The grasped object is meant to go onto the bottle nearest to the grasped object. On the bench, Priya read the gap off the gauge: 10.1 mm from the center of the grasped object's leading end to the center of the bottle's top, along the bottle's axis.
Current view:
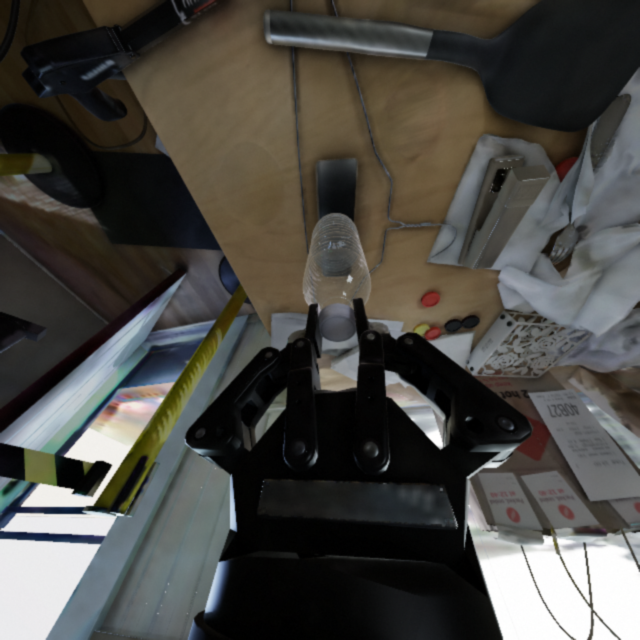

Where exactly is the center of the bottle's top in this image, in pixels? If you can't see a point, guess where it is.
x=337, y=311

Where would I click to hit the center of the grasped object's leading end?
x=337, y=318

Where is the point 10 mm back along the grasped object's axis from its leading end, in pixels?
x=337, y=327

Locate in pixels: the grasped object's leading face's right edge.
x=356, y=318

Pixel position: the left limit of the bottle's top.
x=319, y=312

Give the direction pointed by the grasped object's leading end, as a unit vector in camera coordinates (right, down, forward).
[0.05, -0.65, 0.76]

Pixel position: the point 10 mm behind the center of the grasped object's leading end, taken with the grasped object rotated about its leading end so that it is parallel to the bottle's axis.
x=337, y=327

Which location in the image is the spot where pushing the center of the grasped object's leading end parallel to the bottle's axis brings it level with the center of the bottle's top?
x=337, y=310

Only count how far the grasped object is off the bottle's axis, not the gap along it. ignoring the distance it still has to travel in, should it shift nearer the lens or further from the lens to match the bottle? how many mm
further from the lens, 1.5 mm
